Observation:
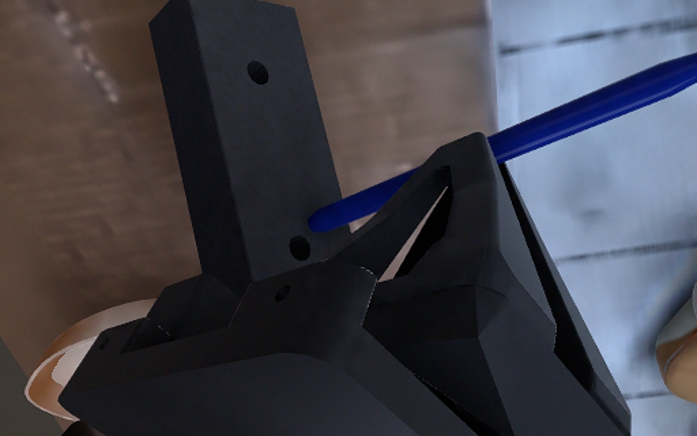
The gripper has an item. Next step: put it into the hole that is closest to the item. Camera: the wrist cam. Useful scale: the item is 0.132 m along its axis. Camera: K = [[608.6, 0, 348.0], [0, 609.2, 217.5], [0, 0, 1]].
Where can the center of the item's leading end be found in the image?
[313, 224]
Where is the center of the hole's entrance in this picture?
[300, 247]
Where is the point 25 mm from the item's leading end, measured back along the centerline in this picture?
[370, 200]
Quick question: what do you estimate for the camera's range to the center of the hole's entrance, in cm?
19.9 cm
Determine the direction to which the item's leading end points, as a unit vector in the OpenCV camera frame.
[-0.74, 0.30, 0.60]
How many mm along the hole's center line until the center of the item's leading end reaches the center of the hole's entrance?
1 mm
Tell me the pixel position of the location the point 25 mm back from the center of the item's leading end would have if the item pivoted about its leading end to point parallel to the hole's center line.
[365, 203]
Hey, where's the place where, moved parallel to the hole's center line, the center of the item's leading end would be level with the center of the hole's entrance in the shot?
[312, 224]
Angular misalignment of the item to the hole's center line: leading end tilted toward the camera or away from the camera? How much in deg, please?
Toward, 7 degrees
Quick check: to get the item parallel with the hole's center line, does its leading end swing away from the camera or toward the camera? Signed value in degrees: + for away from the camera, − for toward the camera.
+7
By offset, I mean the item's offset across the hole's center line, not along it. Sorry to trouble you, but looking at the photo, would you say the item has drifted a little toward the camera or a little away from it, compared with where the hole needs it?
away
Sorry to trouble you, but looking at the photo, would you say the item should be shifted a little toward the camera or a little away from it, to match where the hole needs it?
toward
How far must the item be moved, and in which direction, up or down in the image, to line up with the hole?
6 mm down
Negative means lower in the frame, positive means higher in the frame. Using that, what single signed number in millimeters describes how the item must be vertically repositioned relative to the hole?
-6 mm
